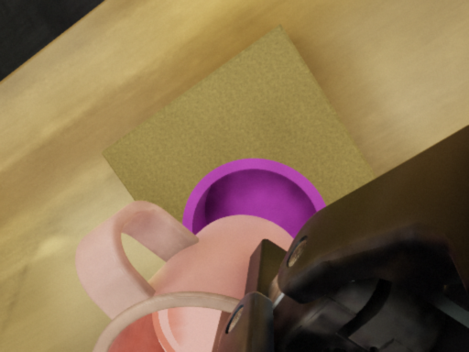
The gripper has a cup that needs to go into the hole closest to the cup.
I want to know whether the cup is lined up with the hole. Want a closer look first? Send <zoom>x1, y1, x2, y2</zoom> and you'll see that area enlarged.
<zoom>110, 90, 350, 330</zoom>
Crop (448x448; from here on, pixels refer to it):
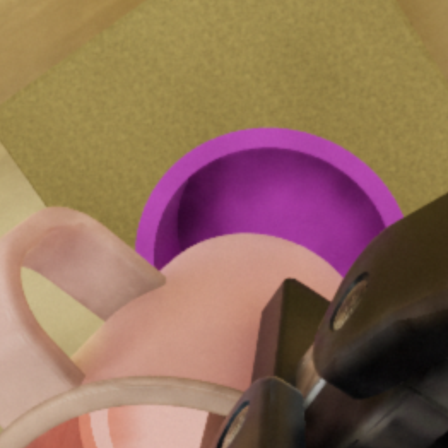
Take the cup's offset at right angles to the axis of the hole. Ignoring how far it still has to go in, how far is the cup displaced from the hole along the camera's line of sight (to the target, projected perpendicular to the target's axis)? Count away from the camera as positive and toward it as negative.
+6 mm
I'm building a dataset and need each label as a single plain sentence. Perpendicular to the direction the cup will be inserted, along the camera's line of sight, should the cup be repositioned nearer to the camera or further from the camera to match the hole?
It should be repositioned nearer to the camera.
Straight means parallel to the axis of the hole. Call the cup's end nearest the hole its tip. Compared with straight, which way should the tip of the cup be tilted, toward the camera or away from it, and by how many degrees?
Away from the camera, 6°
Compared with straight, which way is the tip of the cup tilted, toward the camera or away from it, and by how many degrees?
Toward the camera, 6°
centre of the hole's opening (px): [270, 265]
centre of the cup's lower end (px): [254, 333]
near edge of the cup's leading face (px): [283, 235]
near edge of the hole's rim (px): [303, 152]
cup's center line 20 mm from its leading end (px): [238, 388]
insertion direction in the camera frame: [0.15, -0.22, 0.96]
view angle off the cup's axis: 32°
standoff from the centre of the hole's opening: 26 mm
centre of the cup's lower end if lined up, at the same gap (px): [257, 308]
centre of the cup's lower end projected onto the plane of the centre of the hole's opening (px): [268, 286]
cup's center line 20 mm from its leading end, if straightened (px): [241, 379]
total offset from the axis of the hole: 6 mm
